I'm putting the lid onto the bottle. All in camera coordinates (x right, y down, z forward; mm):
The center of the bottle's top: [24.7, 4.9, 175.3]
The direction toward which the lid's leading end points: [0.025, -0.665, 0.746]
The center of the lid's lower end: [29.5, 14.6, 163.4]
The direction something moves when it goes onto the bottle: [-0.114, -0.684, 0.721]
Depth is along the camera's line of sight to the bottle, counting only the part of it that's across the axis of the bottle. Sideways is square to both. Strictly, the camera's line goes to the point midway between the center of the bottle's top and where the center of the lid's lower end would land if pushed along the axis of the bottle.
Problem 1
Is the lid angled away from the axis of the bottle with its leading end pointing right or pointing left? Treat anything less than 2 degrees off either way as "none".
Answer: Right
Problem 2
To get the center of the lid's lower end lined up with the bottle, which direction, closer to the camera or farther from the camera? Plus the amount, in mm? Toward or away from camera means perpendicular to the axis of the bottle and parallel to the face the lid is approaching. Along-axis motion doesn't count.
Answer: Farther, 0.2 mm
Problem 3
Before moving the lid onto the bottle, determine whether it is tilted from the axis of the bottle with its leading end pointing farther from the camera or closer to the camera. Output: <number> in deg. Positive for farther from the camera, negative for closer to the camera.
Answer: 4
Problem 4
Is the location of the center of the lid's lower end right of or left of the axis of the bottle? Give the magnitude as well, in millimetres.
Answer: Right, 3.2 mm
